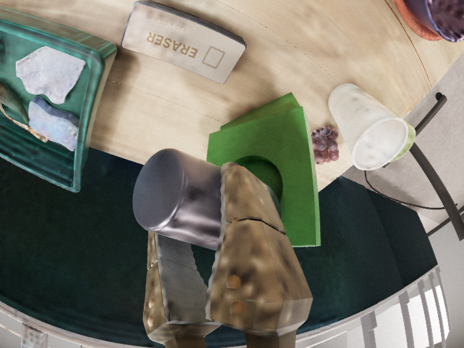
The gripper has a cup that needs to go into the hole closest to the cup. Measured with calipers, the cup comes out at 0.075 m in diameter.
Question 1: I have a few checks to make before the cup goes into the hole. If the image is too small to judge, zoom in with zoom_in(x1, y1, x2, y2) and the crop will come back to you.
zoom_in(120, 80, 340, 300)
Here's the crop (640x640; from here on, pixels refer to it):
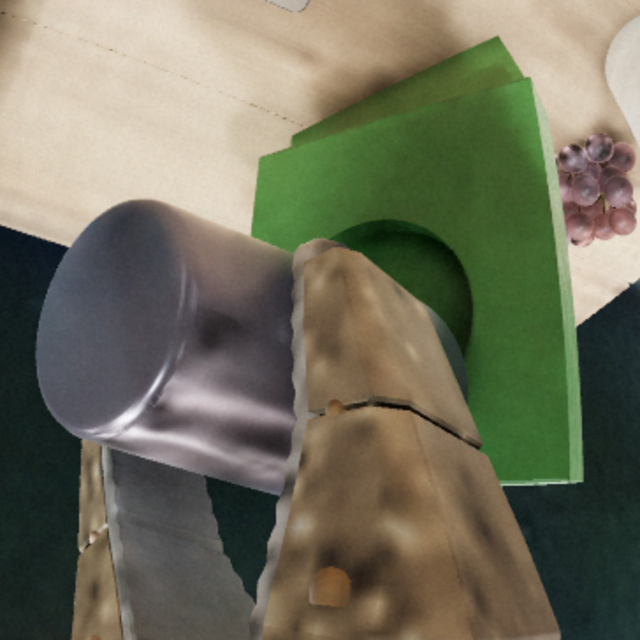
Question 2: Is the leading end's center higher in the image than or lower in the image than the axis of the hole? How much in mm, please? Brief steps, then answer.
Leading end at (358, 399), hole at (365, 322)
Gap along the axis ≈ 0.6 mm
Pushed straight in, it lands at (359, 399)
Its miss has a component of 72.6 px down in the image
Scale that way ≈ 3.02 px/mm
Offset = 72.6 / 3.02 = 24.0 mm
So: lower, 24.0 mm
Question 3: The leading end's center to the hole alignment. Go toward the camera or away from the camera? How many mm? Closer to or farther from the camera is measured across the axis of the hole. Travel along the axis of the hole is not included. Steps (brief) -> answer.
Leading end at (358, 399), hole at (365, 322)
Gap along the axis ≈ 0.6 mm
Pushed straight in, it lands at (359, 399)
Its miss has a component of 25.8 px toward the camera
Scale that way ≈ 2.57 px/mm
Offset = 25.8 / 2.57 = 10.0 mm
So: away, 10.0 mm
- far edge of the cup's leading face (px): (277, 359)
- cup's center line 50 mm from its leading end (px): (264, 369)
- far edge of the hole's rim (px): (285, 291)
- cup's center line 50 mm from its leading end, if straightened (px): (263, 368)
